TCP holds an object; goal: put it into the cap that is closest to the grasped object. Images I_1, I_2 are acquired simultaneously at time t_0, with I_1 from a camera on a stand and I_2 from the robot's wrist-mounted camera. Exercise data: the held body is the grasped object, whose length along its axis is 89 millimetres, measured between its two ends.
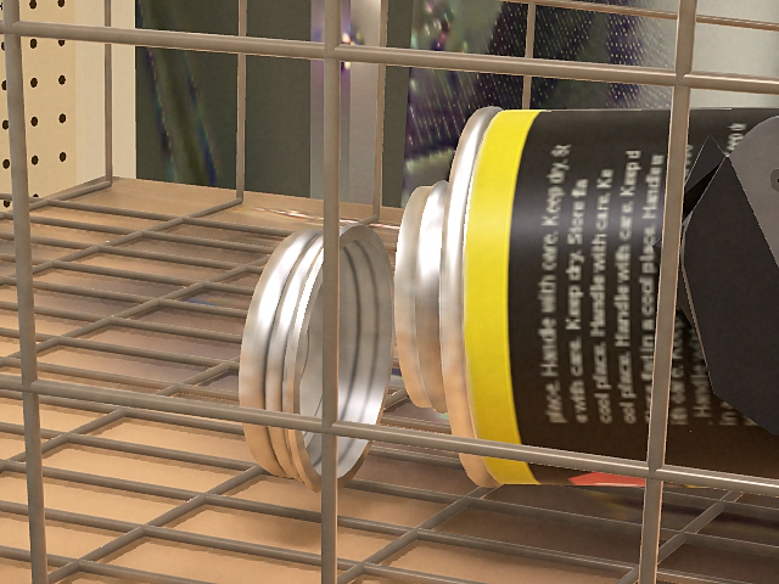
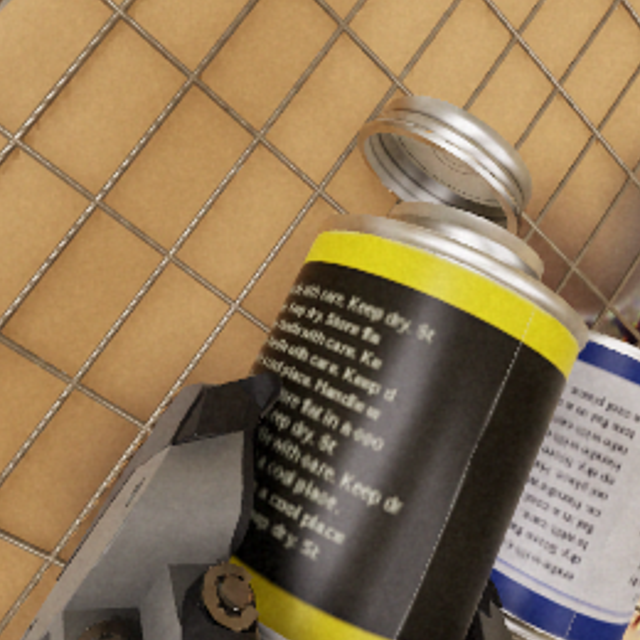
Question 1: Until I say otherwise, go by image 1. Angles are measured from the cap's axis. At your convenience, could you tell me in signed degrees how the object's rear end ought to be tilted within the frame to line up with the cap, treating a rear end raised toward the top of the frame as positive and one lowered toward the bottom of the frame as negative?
-7°
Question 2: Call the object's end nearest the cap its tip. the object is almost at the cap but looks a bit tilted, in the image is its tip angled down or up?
its tip is angled down.
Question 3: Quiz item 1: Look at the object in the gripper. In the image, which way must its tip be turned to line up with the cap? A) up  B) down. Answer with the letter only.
A
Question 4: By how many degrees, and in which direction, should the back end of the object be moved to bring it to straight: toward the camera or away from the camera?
5°, toward the camera
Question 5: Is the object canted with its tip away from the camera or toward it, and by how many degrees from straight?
Tip toward the camera, 5°
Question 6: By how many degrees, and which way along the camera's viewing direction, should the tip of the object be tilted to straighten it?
5° away from the camera
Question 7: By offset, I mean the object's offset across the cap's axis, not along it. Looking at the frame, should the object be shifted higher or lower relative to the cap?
Lower
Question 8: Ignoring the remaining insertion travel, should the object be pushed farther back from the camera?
No.
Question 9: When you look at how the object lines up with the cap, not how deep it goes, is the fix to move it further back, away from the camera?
No
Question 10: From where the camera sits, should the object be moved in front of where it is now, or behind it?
in front
